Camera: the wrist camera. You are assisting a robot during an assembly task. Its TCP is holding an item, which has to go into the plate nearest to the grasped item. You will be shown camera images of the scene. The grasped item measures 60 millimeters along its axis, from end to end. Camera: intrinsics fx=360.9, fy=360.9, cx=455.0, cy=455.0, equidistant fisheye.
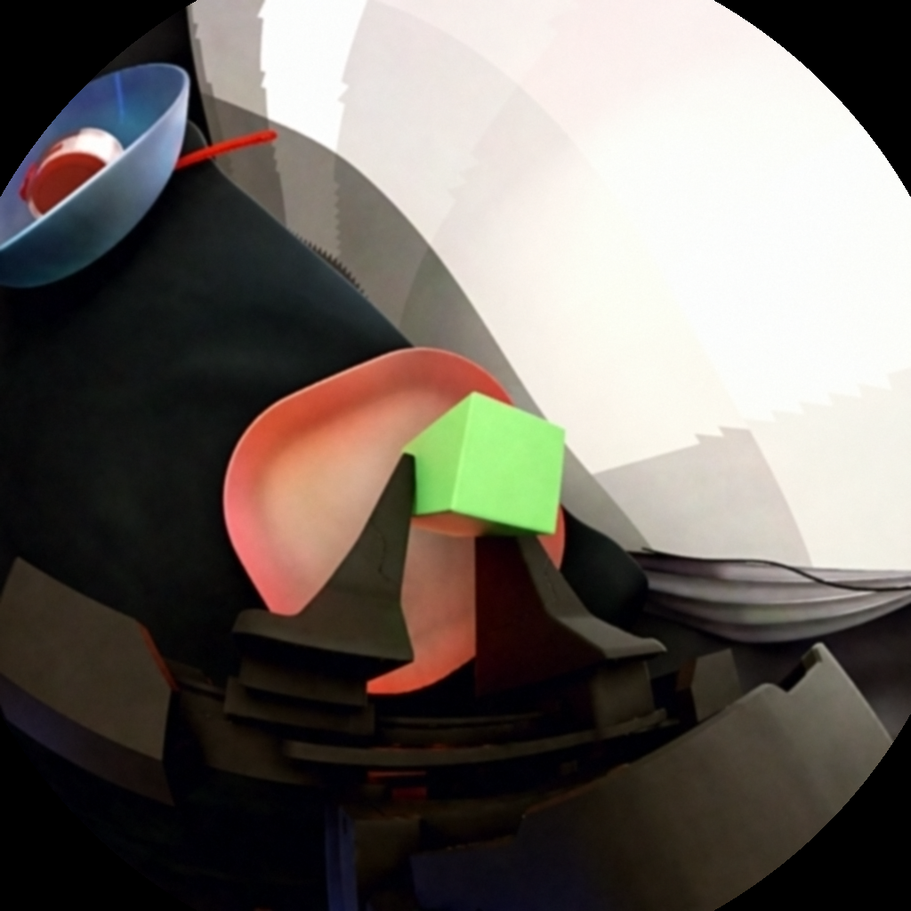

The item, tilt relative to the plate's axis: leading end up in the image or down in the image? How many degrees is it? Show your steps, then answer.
Leading end at (429, 492)
50 mm back along its center line: (495, 471)
If it were straight, that would be at (488, 487)
The difference has a component of 16.7 px up in the image
At about 3.88 px/mm, that's 16.7 / 3.88 = 4.3 mm
Its back end leans asin(4.3 / 50) = 5° that way, so its leading end points down in the image
Answer: down, 5°
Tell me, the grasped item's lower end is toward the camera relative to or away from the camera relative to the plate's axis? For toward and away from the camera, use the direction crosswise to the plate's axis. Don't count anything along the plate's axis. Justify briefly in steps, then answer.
Leading end at (429, 492), plate at (413, 523)
Gap along the axis ≈ 6.3 mm
Pushed straight in, it lands at (424, 493)
Its miss has a component of 9.4 px away from the camera
Scale that way ≈ 2.43 px/mm
Offset = 9.4 / 2.43 = 3.9 mm
Answer: away
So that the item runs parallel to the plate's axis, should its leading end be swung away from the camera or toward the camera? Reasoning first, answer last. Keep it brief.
Leading end at (429, 492)
50 mm back along its center line: (495, 471)
If it were straight, that would be at (488, 487)
The difference has a component of 7.5 px away from the camera
At about 3.47 px/mm, that's 7.5 / 3.47 = 2.2 mm
Its back end leans asin(2.2 / 50) = 3° that way, so its leading end points toward the camera
Answer: away
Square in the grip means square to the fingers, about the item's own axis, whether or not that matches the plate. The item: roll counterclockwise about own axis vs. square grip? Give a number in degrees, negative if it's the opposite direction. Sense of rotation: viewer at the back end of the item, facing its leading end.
0
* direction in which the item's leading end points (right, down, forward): [-0.41, 0.20, 0.89]
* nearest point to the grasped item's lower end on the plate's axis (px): (417, 524)
